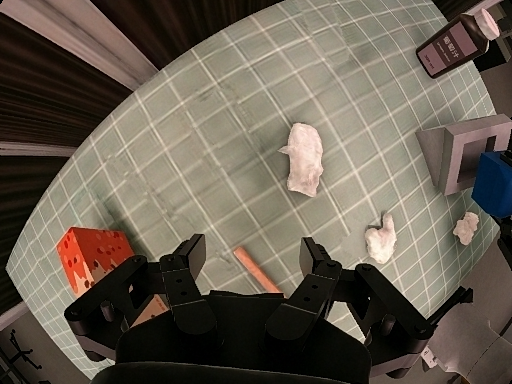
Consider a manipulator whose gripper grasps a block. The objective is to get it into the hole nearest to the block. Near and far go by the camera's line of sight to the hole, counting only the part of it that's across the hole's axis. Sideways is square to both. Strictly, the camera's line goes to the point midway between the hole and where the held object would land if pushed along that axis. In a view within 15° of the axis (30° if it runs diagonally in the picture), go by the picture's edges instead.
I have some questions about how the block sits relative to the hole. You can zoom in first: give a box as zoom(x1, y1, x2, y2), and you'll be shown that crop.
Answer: zoom(402, 100, 512, 210)
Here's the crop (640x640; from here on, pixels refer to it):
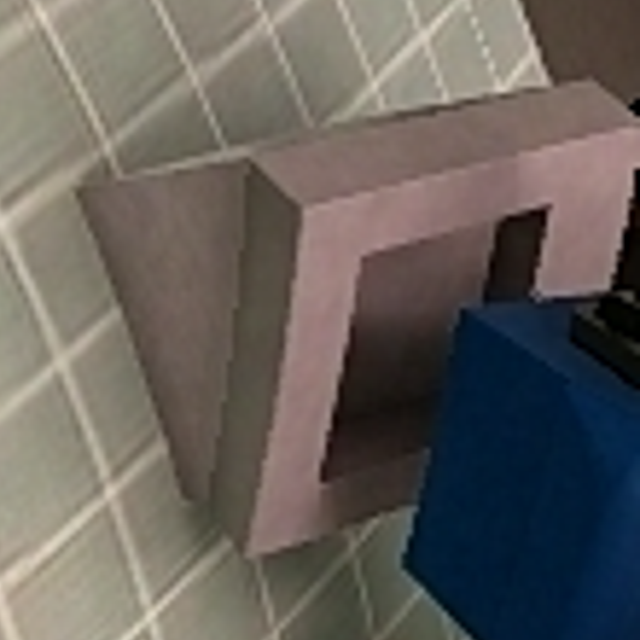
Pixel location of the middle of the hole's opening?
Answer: [438, 348]
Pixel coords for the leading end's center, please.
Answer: [514, 429]
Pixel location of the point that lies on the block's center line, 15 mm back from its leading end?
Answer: [554, 461]
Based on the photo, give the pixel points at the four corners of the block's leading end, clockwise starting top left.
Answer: [459, 307], [613, 290], [554, 531], [400, 568]
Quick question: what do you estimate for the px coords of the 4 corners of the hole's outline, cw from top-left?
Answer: [360, 255], [551, 203], [496, 425], [316, 484]
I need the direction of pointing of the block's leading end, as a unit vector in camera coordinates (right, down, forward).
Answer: [0.13, -0.51, 0.85]
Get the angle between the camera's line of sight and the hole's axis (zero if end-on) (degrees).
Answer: 57°
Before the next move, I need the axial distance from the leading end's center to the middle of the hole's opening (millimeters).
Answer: 31 mm
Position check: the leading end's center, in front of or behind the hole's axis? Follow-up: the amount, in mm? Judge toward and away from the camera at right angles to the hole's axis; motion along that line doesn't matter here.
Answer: Hard to tell from this view: somewhere between 3 mm in front and 8 mm behind. A closer look or another angle would help.
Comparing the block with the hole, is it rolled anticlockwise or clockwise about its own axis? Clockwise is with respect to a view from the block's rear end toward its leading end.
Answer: Clockwise
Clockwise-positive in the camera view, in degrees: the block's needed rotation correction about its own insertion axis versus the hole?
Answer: -10°
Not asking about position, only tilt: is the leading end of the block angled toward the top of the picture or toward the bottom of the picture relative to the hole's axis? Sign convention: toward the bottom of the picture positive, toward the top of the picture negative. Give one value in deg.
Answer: +11
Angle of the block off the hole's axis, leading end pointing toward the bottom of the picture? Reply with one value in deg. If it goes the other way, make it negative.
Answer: +11
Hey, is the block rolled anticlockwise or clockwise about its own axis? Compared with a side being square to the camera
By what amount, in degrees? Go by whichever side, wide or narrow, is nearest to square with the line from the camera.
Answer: Anticlockwise, 27°
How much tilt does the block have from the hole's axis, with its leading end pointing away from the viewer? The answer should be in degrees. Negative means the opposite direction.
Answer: +5
